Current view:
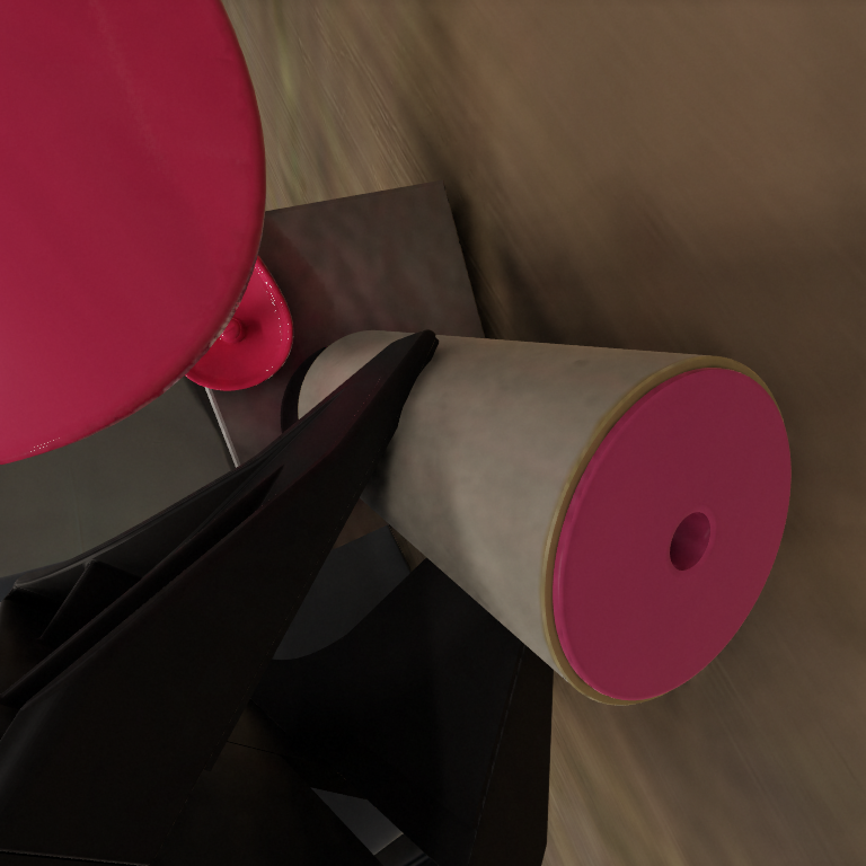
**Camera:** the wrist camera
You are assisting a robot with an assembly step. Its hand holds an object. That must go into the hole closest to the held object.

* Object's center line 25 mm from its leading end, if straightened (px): (406, 409)
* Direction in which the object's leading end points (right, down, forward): [-0.47, -0.20, 0.86]
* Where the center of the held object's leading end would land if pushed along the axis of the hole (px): (365, 406)
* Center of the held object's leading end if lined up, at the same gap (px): (366, 418)
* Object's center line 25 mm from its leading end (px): (411, 423)

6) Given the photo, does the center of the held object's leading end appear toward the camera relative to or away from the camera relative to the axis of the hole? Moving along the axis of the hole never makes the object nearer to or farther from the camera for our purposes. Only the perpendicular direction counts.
Away

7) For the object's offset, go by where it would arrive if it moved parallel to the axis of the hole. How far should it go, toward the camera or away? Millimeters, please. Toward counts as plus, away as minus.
+2 mm

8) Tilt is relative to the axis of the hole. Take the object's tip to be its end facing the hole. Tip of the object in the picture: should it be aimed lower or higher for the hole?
lower

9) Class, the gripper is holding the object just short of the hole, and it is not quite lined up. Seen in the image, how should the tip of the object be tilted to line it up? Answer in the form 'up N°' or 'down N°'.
down 7°
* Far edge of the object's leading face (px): (438, 413)
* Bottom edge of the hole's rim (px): (352, 494)

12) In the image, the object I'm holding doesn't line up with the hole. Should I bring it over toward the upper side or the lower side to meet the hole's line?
lower

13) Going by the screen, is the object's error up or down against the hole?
The error is up on the screen.
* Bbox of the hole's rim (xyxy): [280, 340, 429, 493]

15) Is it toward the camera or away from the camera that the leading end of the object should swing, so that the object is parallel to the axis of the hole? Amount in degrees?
4° away

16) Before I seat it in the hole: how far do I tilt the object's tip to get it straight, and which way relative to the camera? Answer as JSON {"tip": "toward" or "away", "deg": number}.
{"tip": "away", "deg": 4}
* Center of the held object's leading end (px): (372, 407)
